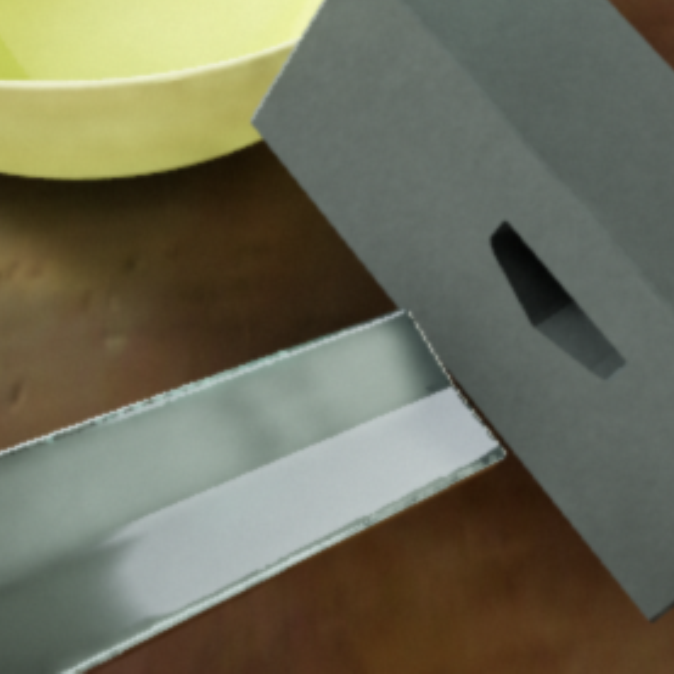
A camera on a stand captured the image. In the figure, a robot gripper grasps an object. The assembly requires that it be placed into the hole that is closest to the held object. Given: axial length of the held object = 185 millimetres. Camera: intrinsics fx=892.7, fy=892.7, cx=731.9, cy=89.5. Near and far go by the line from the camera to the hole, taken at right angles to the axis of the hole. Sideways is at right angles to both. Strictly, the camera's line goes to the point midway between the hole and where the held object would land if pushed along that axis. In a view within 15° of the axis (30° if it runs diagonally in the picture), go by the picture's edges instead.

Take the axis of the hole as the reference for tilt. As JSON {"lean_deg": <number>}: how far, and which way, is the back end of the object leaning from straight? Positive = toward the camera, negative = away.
{"lean_deg": 8}
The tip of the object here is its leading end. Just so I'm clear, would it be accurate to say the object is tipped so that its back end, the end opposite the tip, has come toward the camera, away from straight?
Yes
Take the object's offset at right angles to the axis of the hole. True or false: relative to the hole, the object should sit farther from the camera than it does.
False
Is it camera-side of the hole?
No.
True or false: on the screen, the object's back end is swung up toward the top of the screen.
True
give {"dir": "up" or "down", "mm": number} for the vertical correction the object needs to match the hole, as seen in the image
{"dir": "up", "mm": 1.3}
